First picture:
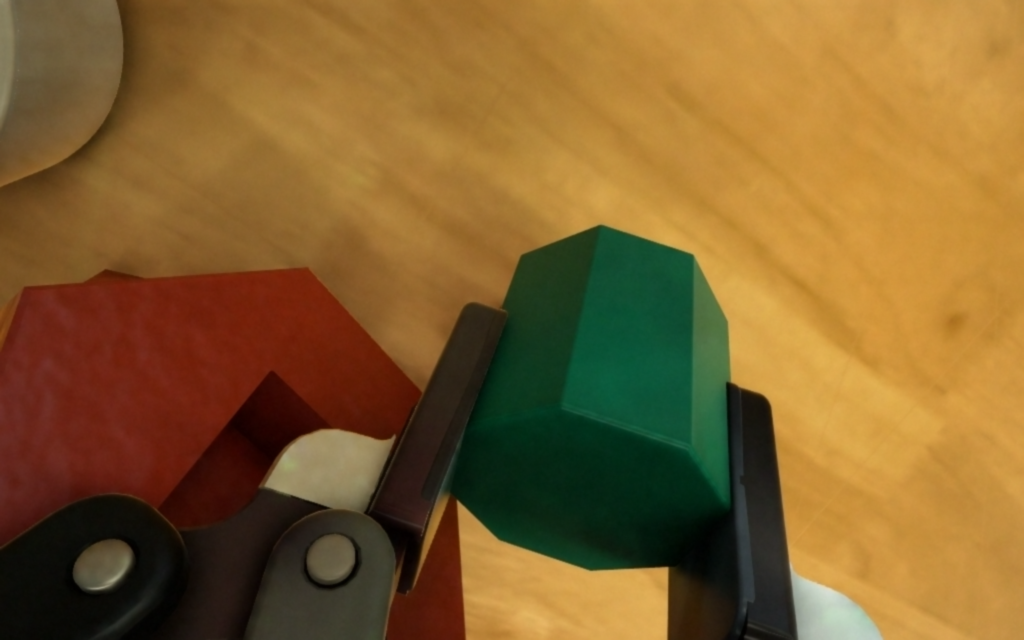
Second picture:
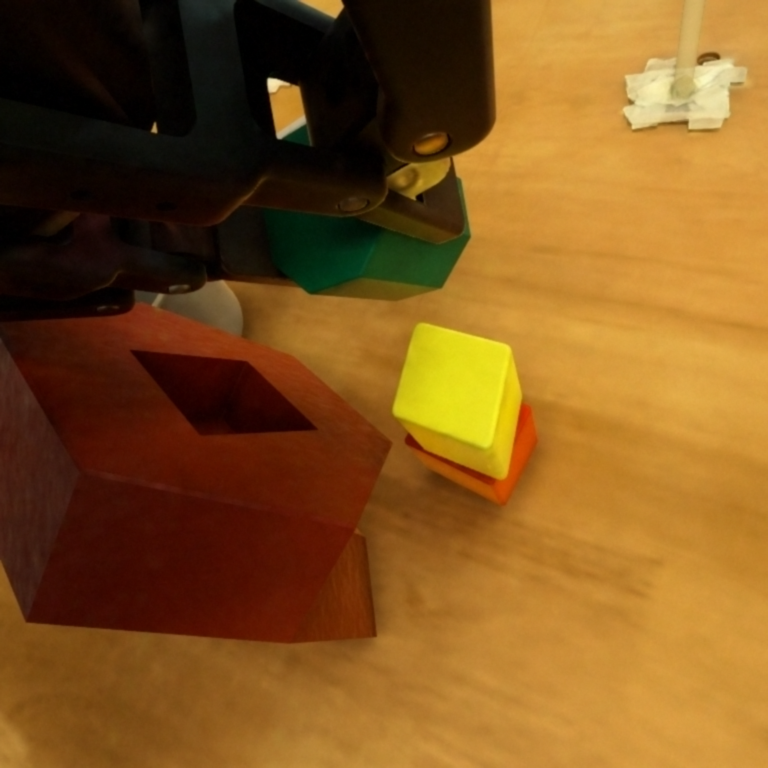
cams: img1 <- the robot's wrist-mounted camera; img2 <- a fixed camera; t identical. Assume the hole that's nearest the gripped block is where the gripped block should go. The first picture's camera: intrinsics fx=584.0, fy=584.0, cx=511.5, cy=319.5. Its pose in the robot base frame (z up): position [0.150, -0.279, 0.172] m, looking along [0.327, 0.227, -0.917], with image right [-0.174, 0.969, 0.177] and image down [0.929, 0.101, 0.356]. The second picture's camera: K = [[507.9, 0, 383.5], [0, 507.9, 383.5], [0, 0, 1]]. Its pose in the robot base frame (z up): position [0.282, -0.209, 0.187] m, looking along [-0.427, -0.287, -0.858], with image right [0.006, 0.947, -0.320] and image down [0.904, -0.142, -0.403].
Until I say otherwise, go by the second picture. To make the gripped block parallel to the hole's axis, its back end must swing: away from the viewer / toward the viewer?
away
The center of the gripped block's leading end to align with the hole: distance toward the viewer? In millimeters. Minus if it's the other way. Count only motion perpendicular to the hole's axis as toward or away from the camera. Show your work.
The second picture: leading end at (338, 283), hole at (228, 391)
The first picture: leading end at (500, 417), hole at (292, 511)
Let g be the gap along the axis, d the offset away from the second picture's camera, and s the offset to the right in the second picture
s ≈ 14.6 mm
In the second picture it looks 37.6 mm out along the axis: 0.91 g + 0.42 d - 0.02 s = 37.6
In the first picture it looks -3.4 mm across the axis (down is positive): -0.99 d + 0.13 s = -3.4
Solving: g = 39.2 mm, d = 5.4 mm
So: 5.4
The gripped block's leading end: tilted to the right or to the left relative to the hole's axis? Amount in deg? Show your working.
Leading end at (338, 283)
10 mm back along its center line: (354, 249)
If it were straight, that would be at (354, 249)
The difference has a component of 0.4 px to the left
At about 3.87 px/mm, that's 0.4 / 3.87 = 0.1 mm
Its back end leans asin(0.1 / 10) = 1° that way, so its leading end points to the right
So: 1° right
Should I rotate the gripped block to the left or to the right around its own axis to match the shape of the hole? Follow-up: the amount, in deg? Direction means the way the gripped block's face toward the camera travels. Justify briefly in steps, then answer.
Across its leading end, its midline runs from (316, 266) to (361, 301)
Matched to the hole, that would run from (318, 266) to (359, 301)
So it's rolled about 5° to the right
So: 5° left
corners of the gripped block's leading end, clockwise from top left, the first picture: (498, 309), (546, 372), (502, 546), (434, 480)
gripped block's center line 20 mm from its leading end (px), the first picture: (604, 395)
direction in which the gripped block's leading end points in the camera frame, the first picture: [-0.82, 0.26, 0.51]
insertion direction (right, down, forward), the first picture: [-0.80, 0.37, 0.47]
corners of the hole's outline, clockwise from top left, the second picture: (128, 349), (247, 360), (319, 430), (200, 435)
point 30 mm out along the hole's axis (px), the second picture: (271, 294)
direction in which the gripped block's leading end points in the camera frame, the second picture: [-0.45, 0.80, 0.40]
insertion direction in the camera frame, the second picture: [-0.46, 0.84, 0.29]
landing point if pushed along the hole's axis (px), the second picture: (279, 405)
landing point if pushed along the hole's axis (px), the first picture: (348, 473)
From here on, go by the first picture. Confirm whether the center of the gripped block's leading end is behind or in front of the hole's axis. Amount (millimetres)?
15.2 mm behind
